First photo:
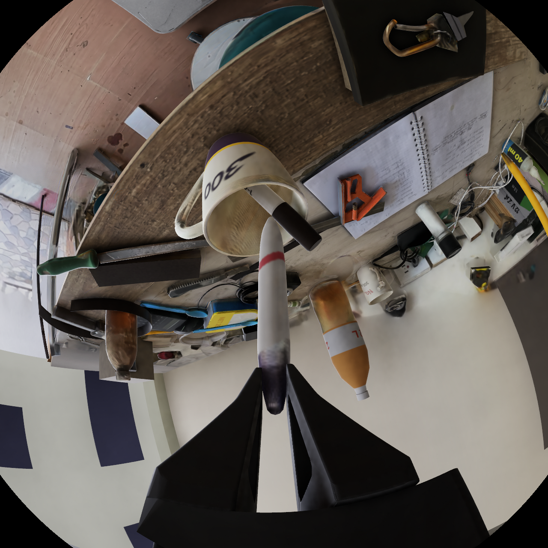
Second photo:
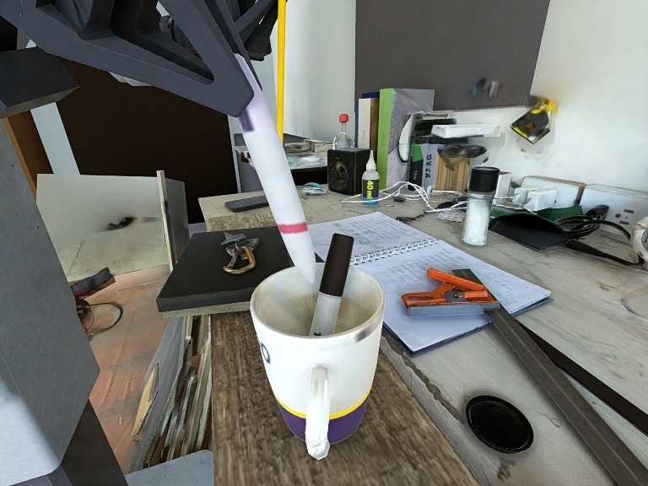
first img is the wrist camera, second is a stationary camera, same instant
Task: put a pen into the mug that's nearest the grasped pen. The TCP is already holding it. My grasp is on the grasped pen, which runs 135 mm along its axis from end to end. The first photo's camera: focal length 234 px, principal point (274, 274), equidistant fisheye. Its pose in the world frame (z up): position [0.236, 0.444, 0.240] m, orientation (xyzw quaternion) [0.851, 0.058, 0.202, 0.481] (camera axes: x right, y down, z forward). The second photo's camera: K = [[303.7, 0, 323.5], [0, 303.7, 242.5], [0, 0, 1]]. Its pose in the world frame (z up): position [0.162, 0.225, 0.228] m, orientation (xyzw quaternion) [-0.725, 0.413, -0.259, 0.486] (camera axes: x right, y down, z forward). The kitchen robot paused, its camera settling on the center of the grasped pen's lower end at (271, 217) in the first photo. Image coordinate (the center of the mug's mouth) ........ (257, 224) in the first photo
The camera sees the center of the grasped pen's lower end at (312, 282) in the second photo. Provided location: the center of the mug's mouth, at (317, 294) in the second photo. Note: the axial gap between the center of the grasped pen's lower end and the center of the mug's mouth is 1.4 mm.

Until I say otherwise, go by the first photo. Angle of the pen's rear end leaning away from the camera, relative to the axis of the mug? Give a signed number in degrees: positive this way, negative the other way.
-11
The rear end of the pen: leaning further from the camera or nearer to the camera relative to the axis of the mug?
nearer
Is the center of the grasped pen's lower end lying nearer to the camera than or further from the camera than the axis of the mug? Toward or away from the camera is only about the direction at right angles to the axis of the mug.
nearer
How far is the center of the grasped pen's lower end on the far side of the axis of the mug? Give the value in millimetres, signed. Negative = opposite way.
-4.1
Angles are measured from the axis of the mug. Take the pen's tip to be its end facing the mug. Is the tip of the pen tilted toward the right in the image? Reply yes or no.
yes
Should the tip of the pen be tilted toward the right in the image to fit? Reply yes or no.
no
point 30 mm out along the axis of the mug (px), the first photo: (267, 254)
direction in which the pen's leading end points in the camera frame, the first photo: [-0.02, -0.80, 0.60]
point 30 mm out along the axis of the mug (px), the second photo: (315, 252)
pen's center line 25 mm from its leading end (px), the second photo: (302, 254)
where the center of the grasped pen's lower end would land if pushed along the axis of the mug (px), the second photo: (312, 284)
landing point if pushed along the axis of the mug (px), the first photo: (270, 215)
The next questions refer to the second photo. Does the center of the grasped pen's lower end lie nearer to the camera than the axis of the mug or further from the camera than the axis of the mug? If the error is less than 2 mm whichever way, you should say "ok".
further
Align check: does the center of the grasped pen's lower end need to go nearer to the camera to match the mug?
yes
